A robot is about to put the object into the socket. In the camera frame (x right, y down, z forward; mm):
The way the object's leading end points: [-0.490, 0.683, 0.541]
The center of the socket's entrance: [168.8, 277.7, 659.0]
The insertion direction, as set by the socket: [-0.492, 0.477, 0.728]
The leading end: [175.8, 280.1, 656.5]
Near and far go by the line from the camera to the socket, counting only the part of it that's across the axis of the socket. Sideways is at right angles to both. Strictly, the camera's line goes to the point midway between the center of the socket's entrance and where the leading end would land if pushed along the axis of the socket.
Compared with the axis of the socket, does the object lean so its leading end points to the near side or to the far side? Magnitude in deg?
5.2° to the near side

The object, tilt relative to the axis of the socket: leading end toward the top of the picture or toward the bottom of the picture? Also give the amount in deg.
15.2° down

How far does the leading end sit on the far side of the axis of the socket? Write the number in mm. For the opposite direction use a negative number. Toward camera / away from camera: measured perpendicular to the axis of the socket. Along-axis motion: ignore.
4.8

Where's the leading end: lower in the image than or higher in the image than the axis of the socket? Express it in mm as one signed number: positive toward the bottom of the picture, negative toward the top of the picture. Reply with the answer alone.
4.7
